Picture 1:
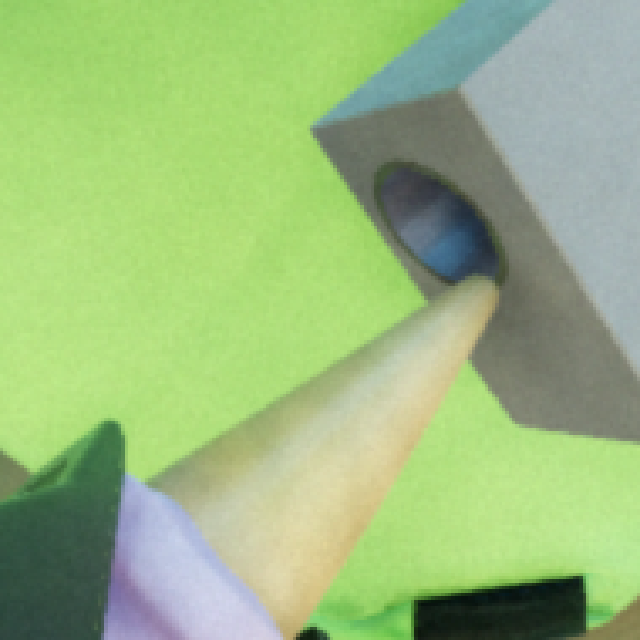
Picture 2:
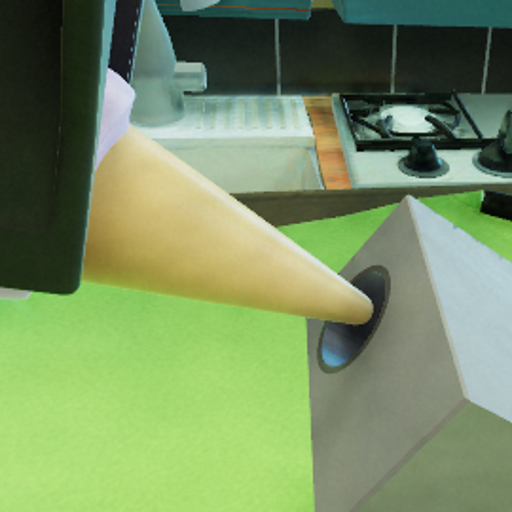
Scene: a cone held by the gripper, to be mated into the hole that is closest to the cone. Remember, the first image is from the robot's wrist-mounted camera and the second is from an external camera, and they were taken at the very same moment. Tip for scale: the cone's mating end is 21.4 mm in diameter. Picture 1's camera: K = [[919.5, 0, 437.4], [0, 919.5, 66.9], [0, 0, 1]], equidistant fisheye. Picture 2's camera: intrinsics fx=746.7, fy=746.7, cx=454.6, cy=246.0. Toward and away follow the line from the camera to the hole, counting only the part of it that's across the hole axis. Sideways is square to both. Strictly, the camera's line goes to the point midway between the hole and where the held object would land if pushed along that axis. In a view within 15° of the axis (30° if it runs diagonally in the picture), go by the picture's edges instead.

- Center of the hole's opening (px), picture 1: (437, 229)
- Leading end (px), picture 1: (490, 281)
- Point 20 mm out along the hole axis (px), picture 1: (350, 316)
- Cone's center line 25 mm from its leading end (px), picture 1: (375, 402)
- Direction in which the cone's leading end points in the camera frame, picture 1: [0.65, -0.57, 0.51]
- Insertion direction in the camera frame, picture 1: [0.62, -0.52, 0.59]
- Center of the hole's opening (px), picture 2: (352, 317)
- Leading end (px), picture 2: (370, 314)
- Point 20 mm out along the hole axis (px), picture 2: (273, 275)
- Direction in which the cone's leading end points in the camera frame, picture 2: [0.79, 0.39, 0.48]
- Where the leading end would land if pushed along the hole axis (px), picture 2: (378, 318)
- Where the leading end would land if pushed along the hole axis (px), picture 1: (498, 272)
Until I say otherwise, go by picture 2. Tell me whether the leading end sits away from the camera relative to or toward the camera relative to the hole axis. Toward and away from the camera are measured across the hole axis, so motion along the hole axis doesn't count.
Toward
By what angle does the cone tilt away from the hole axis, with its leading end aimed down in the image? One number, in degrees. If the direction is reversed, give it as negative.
-5
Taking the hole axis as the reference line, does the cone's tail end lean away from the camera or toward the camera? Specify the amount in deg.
Away, 1°
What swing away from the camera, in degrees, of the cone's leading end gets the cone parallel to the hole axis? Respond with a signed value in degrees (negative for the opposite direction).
1
